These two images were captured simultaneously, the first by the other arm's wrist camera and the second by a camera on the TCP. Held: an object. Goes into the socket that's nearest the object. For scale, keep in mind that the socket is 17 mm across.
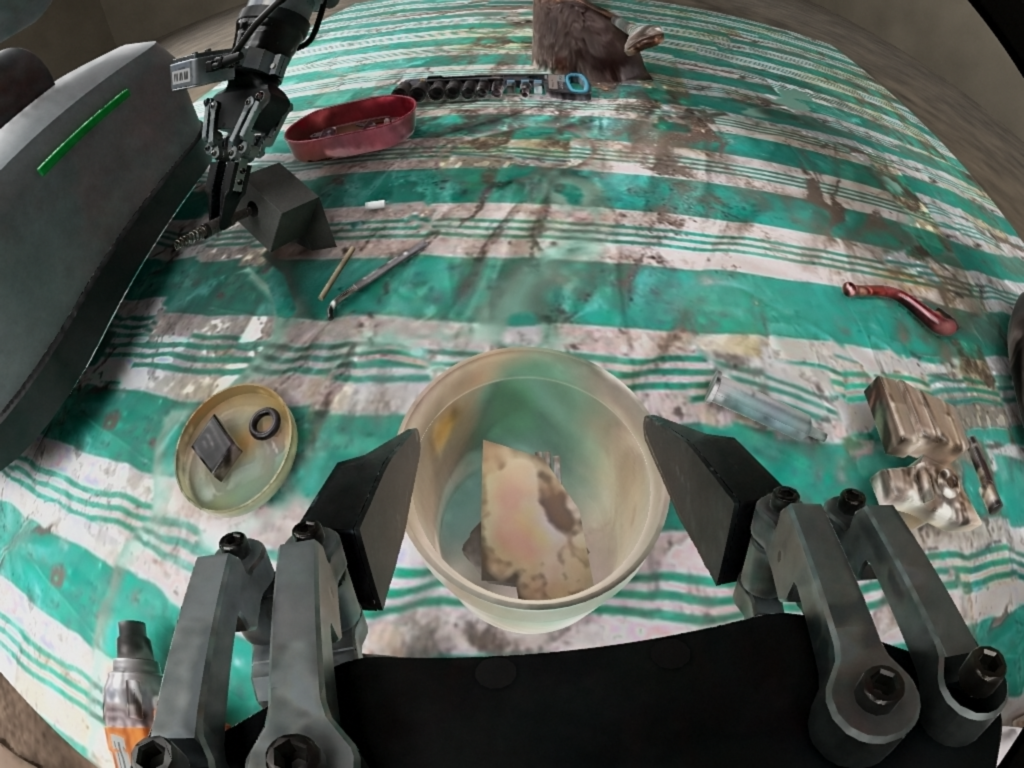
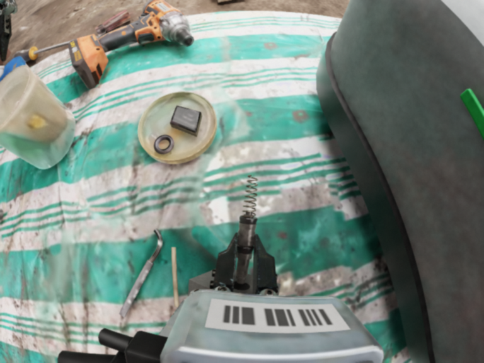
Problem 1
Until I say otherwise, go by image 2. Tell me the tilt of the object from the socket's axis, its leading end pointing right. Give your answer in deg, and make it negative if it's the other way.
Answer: +1
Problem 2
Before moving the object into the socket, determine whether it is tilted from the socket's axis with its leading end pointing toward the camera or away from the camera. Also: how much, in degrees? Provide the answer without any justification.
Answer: 1° away
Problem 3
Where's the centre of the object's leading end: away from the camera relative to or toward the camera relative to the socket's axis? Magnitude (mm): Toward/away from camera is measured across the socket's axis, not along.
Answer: 0.2 mm away
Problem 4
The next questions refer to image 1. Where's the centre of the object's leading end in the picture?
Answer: (249, 210)
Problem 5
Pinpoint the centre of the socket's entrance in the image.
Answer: (252, 209)
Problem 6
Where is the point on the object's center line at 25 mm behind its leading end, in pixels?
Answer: (229, 219)
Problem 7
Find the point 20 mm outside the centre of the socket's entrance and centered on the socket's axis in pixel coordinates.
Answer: (236, 216)
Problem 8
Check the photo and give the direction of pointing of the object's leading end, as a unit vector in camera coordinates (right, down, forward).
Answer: [0.36, -0.55, 0.75]
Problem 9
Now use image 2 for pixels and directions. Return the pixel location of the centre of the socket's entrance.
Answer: (239, 285)
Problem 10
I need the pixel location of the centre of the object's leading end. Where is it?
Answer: (240, 282)
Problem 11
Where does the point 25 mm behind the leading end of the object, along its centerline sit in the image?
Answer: (244, 254)
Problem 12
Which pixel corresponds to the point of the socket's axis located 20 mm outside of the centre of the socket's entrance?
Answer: (243, 263)
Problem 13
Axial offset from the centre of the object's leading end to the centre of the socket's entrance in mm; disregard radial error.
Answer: 3.3 mm
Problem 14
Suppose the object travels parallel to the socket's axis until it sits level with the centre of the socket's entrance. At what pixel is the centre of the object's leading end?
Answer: (240, 285)
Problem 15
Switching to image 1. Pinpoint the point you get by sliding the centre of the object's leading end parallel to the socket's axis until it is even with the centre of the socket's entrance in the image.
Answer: (252, 209)
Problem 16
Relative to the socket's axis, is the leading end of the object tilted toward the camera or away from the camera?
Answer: away
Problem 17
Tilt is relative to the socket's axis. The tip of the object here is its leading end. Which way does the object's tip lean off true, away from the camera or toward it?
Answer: Away
